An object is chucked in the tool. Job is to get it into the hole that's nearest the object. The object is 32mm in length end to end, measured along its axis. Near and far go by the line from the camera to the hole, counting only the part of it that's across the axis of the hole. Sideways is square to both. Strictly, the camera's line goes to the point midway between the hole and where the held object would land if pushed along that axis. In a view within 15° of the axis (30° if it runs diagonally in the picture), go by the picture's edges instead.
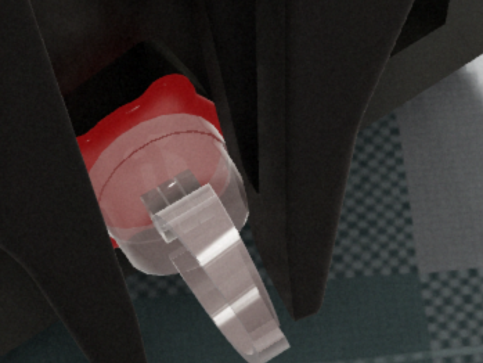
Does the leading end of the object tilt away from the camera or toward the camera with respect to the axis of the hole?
Toward
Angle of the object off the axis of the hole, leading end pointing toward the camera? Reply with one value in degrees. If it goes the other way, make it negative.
+13
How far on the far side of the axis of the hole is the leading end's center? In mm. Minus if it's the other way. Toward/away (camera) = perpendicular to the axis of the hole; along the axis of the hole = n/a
0
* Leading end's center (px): (140, 154)
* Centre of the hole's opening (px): (130, 142)
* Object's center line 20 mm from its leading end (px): (217, 266)
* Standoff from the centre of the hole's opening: 3 mm
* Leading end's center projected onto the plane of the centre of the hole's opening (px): (128, 143)
